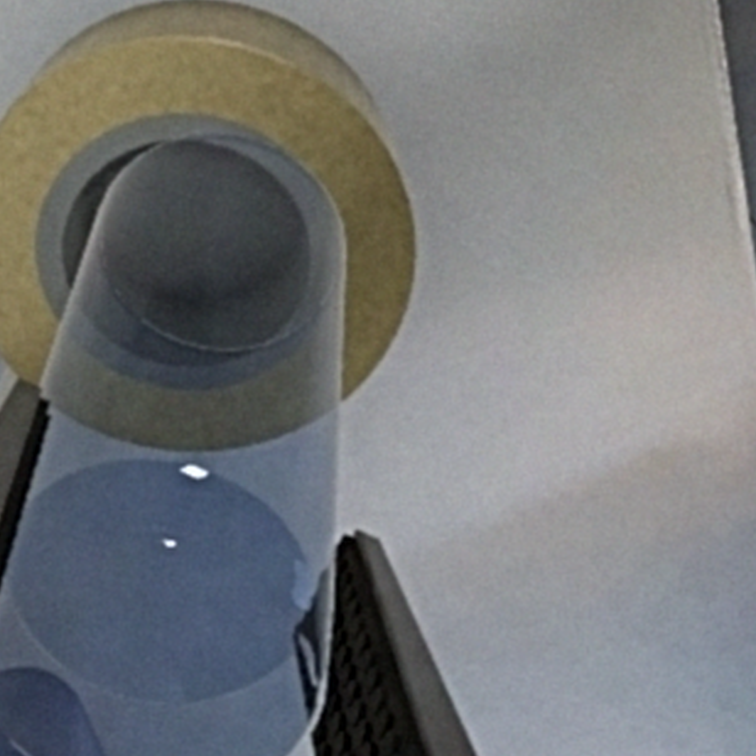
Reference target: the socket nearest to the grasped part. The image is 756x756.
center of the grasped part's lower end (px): x=219, y=245
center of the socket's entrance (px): x=185, y=256
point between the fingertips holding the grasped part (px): x=173, y=513
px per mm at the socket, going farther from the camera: 3.5
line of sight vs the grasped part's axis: 30.4°
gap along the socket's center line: 3.8 mm
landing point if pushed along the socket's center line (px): x=220, y=238
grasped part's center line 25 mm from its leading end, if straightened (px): x=214, y=294
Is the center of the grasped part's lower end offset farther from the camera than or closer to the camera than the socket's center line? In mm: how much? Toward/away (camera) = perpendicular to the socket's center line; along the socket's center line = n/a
6.6 mm closer
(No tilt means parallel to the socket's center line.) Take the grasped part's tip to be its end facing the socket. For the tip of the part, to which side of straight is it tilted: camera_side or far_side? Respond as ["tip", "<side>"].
["tip", "camera_side"]
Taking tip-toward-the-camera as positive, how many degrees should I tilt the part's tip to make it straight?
-3.7 degrees
